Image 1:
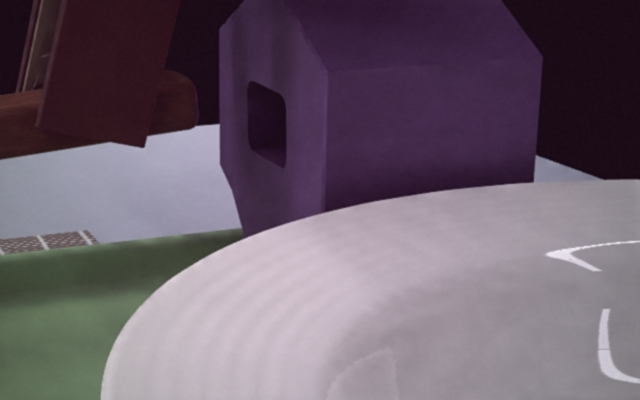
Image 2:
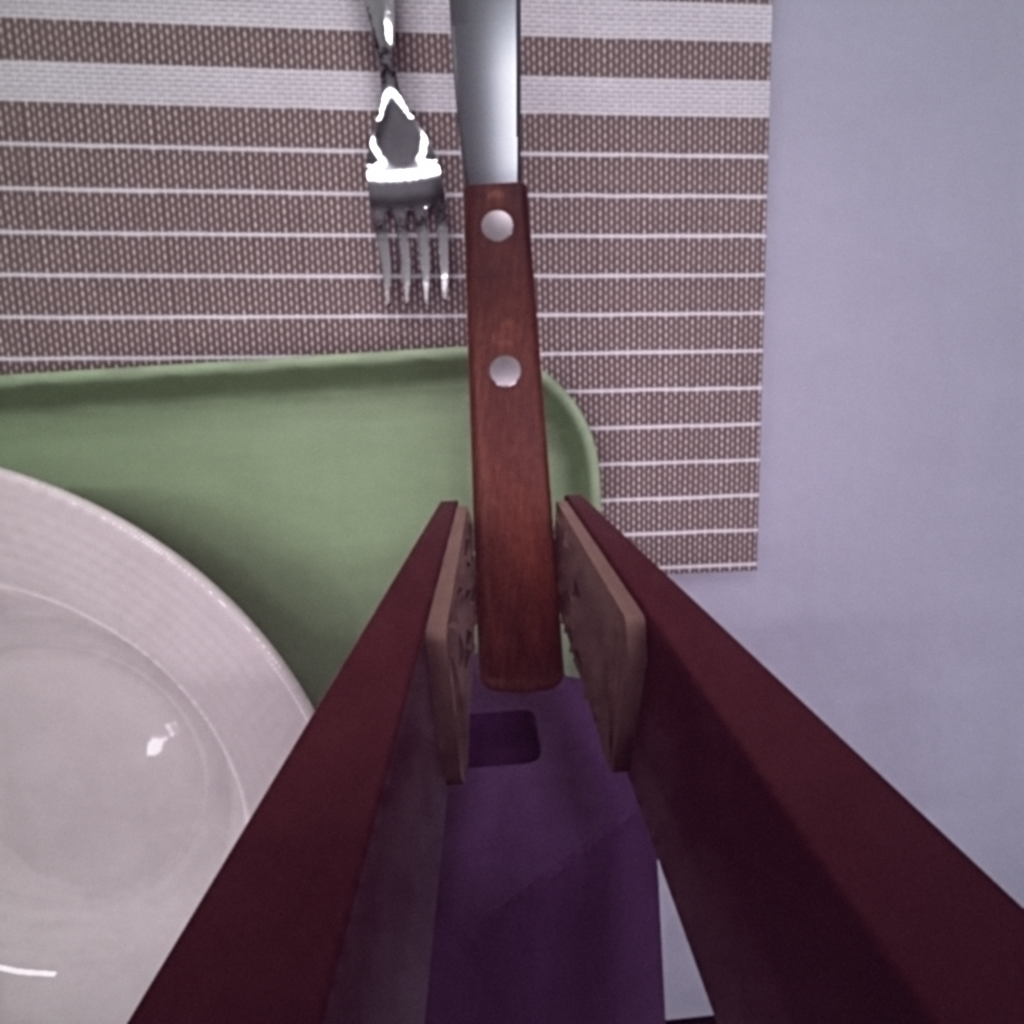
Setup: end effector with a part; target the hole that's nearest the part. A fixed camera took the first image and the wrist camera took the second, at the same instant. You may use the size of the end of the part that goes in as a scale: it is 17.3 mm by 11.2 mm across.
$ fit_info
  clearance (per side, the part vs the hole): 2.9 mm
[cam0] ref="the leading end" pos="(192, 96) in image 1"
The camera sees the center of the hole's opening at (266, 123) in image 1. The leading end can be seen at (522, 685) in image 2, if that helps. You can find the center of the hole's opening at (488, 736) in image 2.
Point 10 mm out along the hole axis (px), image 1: (226, 127)
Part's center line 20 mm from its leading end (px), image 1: (108, 110)
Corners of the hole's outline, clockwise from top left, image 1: (247, 78), (287, 97), (286, 171), (247, 147)
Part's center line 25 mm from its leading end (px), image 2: (515, 563)
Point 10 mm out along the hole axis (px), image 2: (484, 694)
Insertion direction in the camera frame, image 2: [0.08, 0.99, 0.08]
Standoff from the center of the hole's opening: 14.9 mm
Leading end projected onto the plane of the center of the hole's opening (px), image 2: (527, 752)
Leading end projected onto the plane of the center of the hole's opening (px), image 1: (252, 92)

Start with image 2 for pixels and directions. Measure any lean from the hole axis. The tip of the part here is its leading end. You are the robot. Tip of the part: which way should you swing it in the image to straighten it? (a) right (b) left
a

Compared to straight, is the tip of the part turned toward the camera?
Yes

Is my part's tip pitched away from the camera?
No.

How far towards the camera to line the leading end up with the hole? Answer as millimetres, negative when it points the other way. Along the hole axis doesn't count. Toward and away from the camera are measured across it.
-6.2

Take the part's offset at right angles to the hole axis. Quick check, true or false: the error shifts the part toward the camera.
True

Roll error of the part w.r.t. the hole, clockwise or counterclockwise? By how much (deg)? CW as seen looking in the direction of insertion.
1° clockwise

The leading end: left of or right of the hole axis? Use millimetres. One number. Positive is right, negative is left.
8.2

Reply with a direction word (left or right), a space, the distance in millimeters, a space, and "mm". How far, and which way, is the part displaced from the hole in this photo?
right 8.2 mm
